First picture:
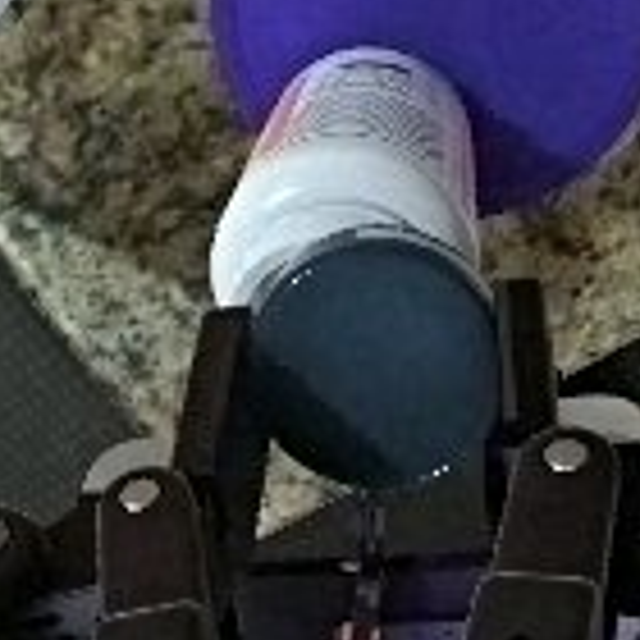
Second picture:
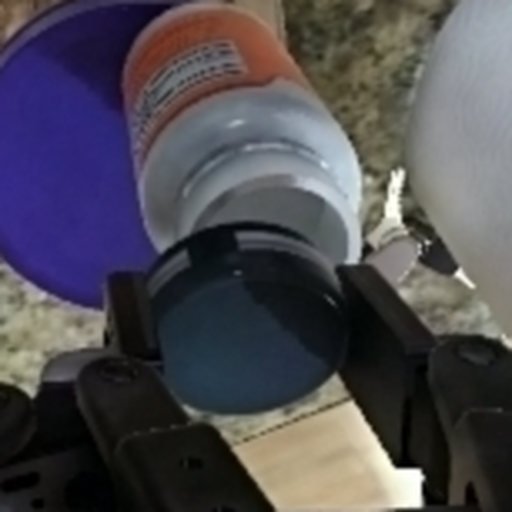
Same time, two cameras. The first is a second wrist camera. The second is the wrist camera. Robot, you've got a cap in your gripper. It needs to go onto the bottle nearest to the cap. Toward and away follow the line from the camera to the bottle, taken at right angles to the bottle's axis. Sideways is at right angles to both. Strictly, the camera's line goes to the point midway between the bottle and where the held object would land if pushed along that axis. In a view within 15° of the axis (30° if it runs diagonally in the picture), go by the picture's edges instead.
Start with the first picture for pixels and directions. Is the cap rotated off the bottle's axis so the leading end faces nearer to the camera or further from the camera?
Further
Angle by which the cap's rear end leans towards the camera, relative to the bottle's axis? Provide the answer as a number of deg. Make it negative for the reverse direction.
8
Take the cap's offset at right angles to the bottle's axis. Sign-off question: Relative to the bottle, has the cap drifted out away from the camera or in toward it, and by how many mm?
In toward the camera, 5.8 mm
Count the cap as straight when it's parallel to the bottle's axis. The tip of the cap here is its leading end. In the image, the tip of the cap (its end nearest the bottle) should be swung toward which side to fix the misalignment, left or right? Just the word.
left
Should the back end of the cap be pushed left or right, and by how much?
Right, 3°
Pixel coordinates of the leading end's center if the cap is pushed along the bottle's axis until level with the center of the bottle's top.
[385, 314]
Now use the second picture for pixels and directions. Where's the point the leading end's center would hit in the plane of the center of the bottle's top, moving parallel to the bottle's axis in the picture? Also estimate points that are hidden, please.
[227, 269]
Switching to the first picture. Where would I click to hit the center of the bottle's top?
[332, 338]
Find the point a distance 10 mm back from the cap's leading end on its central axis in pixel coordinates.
[377, 366]
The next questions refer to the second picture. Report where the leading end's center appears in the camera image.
[235, 297]
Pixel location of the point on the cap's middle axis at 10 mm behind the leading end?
[244, 334]
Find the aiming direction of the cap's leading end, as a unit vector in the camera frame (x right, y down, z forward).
[-0.04, -0.57, 0.82]
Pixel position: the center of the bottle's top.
[273, 253]
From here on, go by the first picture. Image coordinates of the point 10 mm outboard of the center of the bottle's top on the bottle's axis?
[327, 368]
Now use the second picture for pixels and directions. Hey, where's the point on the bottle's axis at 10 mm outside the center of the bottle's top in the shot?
[284, 280]
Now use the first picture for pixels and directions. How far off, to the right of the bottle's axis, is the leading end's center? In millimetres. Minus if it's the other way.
8.1
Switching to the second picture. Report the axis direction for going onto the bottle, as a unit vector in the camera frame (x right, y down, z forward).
[-0.02, -0.44, 0.90]
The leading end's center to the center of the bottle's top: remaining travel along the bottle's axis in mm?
10.1 mm
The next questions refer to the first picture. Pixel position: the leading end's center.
[382, 343]
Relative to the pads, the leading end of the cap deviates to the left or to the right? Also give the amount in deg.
0°
